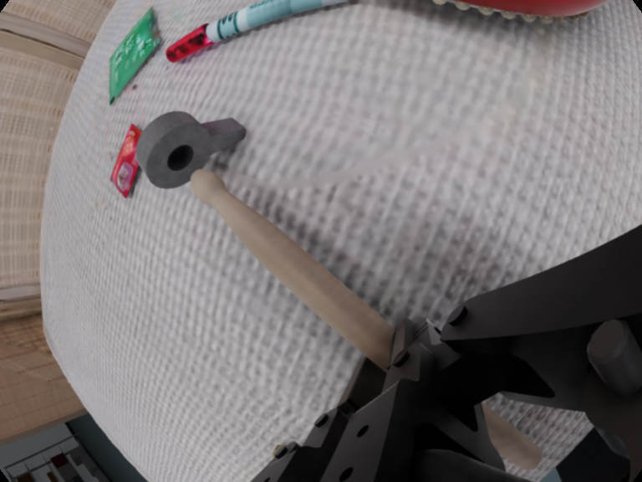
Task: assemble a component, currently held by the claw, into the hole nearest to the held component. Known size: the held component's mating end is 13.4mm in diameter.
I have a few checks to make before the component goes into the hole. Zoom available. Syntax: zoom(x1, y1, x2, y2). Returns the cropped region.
zoom(120, 80, 290, 250)
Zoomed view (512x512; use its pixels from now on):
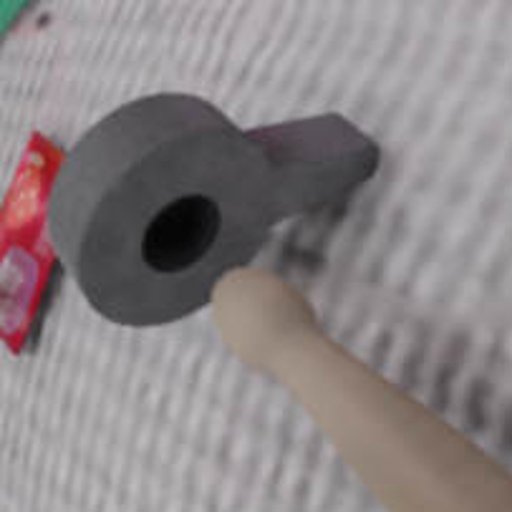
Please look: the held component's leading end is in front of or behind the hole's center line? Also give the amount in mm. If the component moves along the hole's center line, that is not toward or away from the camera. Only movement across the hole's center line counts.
4 mm in front
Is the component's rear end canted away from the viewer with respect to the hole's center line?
yes
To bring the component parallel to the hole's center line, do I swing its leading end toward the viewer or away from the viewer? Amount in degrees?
5° away
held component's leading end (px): (226, 283)
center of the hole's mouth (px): (182, 234)
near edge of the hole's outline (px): (160, 209)
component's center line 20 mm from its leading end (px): (306, 361)
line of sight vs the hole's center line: 44°
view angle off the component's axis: 54°
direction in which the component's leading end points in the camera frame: [-0.75, -0.65, 0.12]
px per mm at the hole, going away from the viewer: 4.1
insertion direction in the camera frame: [-0.71, -0.67, 0.21]
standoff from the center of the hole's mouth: 19 mm
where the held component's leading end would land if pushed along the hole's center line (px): (173, 222)
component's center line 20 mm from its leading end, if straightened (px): (297, 361)
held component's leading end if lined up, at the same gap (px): (235, 295)
